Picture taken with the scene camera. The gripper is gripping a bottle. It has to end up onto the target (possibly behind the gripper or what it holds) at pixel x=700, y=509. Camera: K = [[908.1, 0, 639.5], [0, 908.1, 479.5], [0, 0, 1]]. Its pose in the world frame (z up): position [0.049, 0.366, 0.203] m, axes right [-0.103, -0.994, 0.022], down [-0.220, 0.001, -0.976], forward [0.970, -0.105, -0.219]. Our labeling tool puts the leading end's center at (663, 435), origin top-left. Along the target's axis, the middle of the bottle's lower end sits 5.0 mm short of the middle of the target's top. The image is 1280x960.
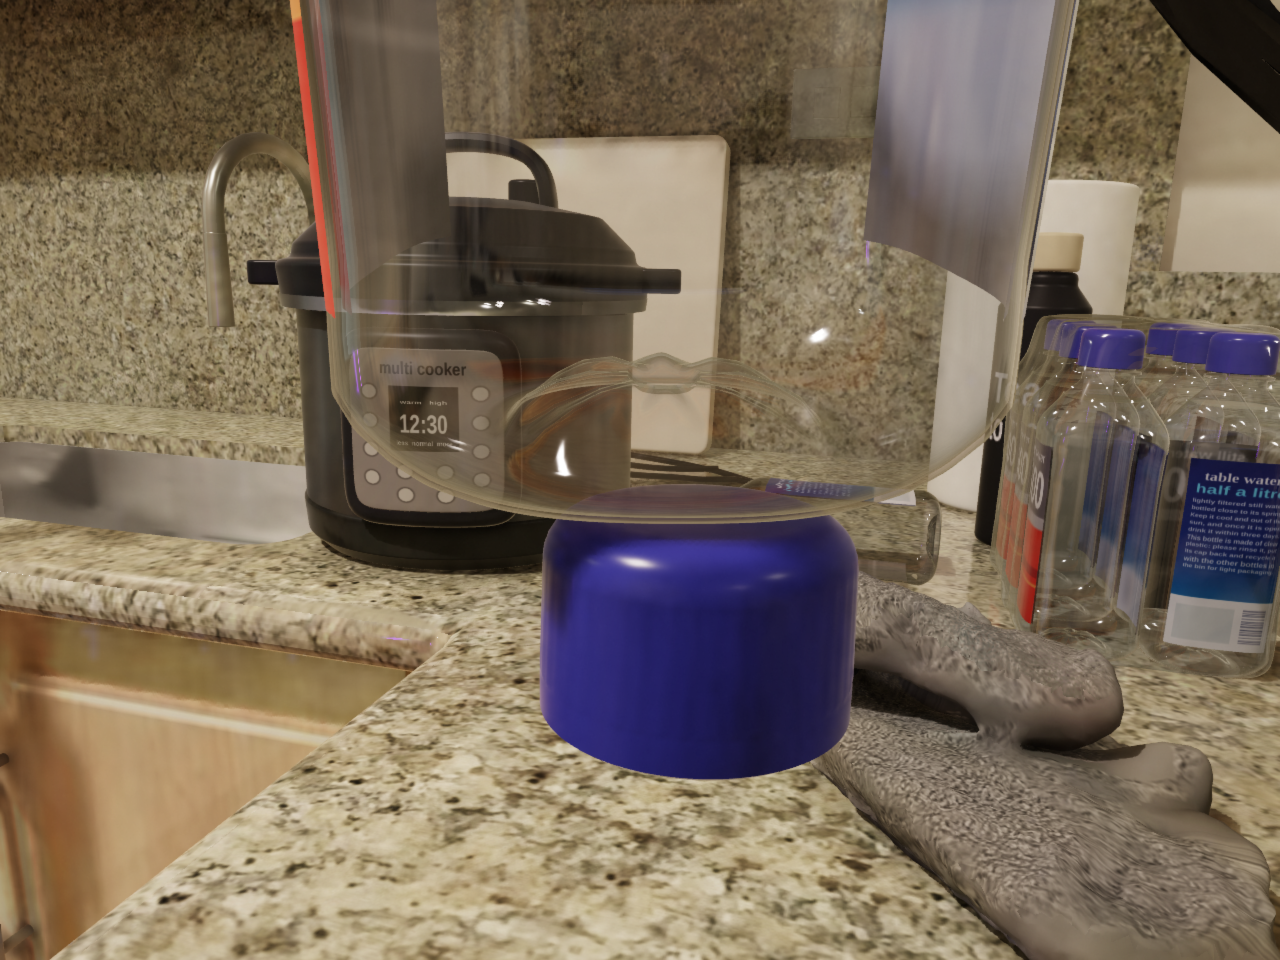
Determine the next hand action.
Swing the bottle's tail end 10 deg away from the camera, pivoting on its leading end. Move the bottle 4.1 mm right and 12.8 mm toward the camera. Then slide it straight on.
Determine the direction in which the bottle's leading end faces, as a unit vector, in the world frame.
[0.17, -0.03, -0.98]
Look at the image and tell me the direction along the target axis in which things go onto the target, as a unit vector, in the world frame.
[0.00, 0.00, -1.00]
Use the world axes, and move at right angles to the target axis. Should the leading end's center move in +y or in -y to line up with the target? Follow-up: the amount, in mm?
-y, 2.1 mm
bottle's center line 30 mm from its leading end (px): (670, 145)
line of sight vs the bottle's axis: 70 deg
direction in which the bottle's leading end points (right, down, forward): [-0.01, 0.92, 0.39]
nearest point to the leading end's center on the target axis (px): (702, 459)
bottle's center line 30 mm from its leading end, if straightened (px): (671, 147)
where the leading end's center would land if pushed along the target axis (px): (662, 479)
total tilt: 10 deg
